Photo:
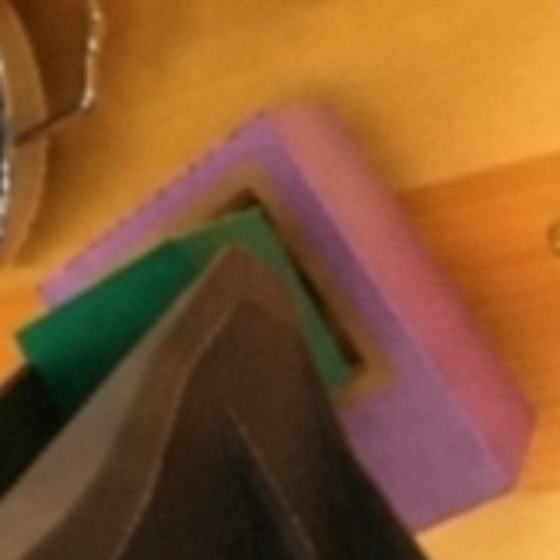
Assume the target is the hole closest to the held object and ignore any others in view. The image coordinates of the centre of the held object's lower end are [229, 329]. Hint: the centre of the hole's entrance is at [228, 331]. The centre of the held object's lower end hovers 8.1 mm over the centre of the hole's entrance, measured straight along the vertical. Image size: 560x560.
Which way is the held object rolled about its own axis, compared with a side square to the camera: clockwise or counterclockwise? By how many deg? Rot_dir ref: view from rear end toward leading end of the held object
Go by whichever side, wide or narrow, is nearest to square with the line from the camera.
5° clockwise
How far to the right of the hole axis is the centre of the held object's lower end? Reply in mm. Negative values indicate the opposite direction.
+3.7
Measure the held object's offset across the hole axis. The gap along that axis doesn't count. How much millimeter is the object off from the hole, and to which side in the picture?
3.7 mm to the right
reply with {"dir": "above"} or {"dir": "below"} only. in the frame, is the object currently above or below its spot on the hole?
{"dir": "above"}
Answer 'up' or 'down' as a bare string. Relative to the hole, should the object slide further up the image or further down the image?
down
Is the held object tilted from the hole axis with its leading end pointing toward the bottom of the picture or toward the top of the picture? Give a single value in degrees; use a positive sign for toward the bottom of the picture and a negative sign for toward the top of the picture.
0
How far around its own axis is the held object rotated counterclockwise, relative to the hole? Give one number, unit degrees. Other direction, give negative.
-5
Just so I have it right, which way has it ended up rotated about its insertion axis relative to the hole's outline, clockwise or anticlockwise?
Clockwise
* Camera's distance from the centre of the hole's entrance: 15.4 cm
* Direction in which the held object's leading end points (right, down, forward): [0.41, -0.22, 0.89]
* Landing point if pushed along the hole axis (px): [248, 317]
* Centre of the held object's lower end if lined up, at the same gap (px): [207, 343]
